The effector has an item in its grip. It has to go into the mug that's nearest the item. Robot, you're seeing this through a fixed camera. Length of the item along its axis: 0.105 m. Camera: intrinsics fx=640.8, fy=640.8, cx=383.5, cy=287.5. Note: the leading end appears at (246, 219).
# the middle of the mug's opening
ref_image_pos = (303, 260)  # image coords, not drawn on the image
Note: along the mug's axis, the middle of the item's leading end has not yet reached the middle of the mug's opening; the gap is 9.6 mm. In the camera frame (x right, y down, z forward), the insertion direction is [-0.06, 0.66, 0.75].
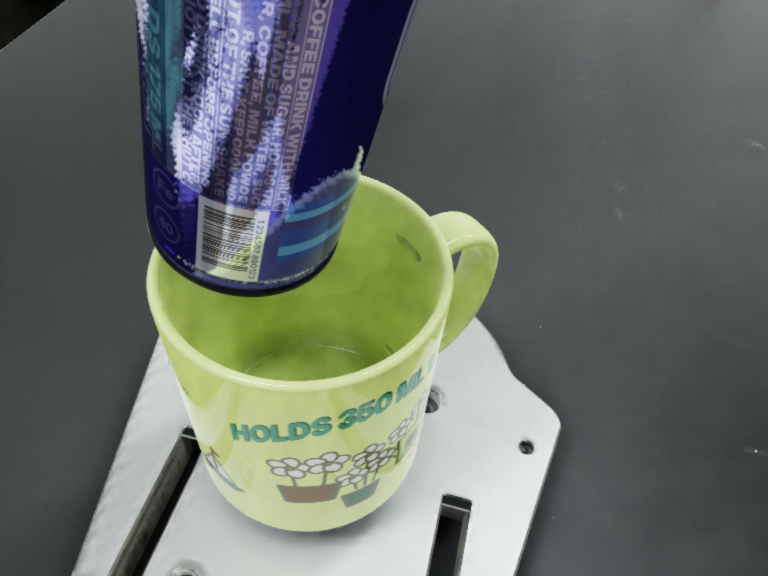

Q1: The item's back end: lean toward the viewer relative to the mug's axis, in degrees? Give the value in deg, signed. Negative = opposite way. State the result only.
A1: 8
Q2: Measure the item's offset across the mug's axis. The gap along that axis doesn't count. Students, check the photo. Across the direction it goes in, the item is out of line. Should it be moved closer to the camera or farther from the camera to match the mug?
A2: Closer
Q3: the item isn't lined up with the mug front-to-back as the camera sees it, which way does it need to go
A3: forward, toward the camera
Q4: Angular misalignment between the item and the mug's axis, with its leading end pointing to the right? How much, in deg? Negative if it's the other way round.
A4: -10
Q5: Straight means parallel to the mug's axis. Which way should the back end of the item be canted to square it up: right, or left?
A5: It should be canted left.
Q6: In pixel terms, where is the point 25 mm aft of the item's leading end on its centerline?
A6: (255, 154)
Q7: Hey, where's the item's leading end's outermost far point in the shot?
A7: (244, 152)
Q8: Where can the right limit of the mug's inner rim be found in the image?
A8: (441, 248)
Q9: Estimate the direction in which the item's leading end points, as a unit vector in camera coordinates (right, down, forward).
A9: [-0.26, 0.55, 0.79]
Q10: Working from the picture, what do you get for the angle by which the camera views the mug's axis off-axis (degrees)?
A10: 44
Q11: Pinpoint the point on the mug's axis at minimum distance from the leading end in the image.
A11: (302, 236)
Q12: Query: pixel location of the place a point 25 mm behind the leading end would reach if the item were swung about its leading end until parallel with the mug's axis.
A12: (236, 145)
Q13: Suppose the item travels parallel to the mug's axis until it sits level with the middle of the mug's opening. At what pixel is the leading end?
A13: (249, 244)
